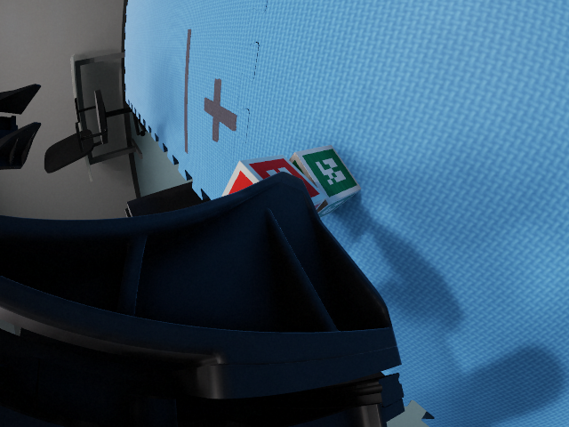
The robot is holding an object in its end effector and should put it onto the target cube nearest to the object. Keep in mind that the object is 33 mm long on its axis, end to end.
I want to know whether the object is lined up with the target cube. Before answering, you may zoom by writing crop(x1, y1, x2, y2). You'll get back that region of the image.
crop(220, 120, 380, 280)
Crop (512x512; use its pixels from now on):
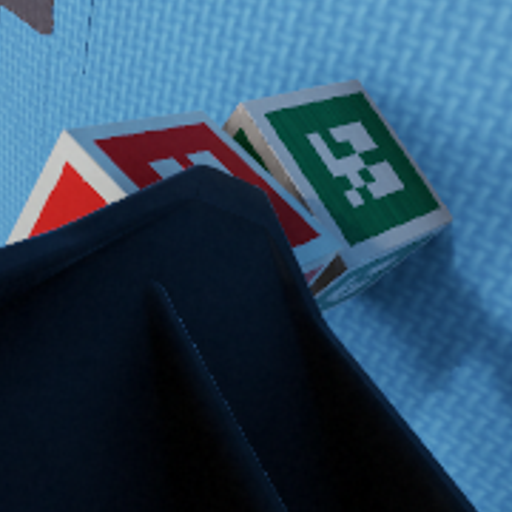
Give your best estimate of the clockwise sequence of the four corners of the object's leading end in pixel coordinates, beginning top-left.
(202, 109), (344, 245), (235, 376), (116, 247)
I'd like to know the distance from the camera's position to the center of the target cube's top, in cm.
14.1 cm
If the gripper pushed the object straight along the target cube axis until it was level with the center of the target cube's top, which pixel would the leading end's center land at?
(246, 236)
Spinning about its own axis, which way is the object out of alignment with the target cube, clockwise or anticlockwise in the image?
It's out anticlockwise.
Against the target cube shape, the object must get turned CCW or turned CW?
CW
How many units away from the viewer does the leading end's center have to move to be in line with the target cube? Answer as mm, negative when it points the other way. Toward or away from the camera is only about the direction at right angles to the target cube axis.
0.2
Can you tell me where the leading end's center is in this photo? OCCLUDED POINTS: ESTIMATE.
(219, 246)
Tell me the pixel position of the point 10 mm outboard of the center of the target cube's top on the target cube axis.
(200, 249)
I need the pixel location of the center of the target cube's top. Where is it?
(244, 233)
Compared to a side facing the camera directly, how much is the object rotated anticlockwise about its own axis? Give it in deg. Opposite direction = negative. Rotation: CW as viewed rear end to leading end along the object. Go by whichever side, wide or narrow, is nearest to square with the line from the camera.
28
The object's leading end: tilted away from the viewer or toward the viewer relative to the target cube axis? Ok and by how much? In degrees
Away, 15°
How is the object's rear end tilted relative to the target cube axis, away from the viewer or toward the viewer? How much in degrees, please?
Toward, 15°
